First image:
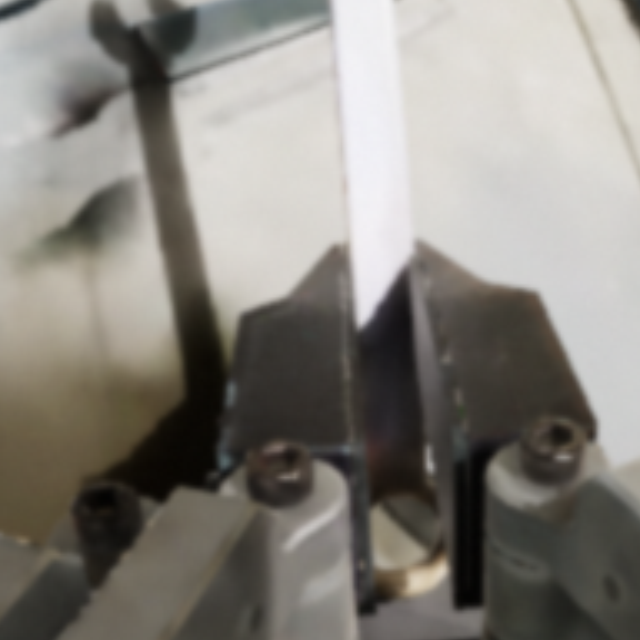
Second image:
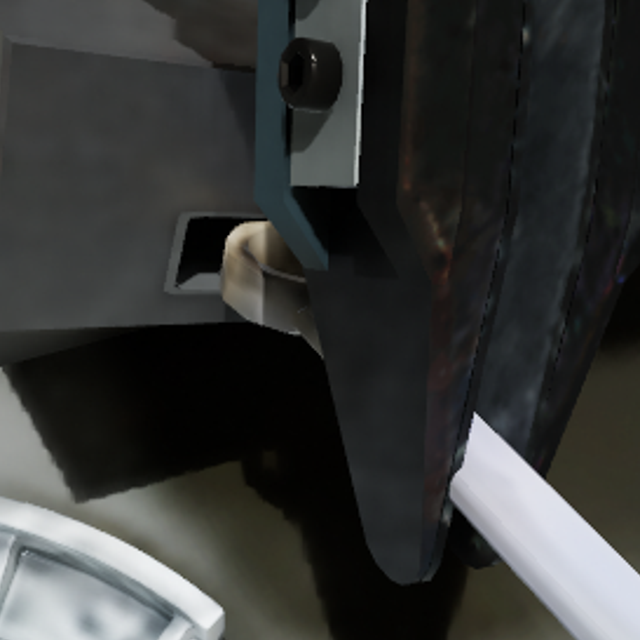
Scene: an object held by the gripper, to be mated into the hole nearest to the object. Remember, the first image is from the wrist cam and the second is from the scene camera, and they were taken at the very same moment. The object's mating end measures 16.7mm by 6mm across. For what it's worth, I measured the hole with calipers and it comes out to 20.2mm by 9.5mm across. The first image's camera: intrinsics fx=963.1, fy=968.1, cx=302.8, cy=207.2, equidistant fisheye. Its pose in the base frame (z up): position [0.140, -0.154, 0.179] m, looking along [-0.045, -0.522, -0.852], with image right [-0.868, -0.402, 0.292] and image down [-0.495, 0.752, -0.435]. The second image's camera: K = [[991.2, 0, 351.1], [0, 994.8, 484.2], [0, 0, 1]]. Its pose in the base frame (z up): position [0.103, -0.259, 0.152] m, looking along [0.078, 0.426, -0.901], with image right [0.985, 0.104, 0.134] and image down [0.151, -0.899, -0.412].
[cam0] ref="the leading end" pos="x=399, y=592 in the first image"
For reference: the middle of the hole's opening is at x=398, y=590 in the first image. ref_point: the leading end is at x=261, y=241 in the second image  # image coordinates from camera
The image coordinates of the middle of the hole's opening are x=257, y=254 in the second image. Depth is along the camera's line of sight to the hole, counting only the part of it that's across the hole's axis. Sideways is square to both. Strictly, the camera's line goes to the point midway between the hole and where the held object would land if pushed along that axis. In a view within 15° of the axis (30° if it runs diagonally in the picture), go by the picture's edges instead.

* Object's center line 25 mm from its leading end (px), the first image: x=389, y=412
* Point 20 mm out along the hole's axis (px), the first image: x=388, y=449
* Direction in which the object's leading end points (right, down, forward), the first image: [0.06, 1.00, -0.07]
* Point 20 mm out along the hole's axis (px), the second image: x=342, y=345
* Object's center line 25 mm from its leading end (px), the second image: x=371, y=355
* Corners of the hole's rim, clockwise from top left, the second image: x=188, y=215, x=336, y=220, x=316, y=288, x=173, y=291
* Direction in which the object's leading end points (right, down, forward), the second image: [-0.51, -0.62, 0.60]
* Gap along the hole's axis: 0 mm
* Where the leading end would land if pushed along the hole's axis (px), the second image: x=260, y=240
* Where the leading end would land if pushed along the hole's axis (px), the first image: x=399, y=594
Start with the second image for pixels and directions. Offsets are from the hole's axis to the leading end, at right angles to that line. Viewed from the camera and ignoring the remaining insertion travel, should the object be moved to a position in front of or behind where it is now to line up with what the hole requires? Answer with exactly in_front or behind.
behind
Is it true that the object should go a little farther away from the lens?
Yes
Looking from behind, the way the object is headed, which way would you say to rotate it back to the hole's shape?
Clockwise.
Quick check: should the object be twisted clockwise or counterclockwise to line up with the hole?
clockwise
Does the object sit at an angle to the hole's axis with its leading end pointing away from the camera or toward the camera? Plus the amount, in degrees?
Away, 1.1°
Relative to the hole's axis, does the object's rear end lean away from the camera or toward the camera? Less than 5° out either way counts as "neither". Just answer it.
neither
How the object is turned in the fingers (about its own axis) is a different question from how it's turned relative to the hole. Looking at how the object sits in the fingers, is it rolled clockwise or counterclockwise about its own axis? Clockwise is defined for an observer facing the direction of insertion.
Counterclockwise
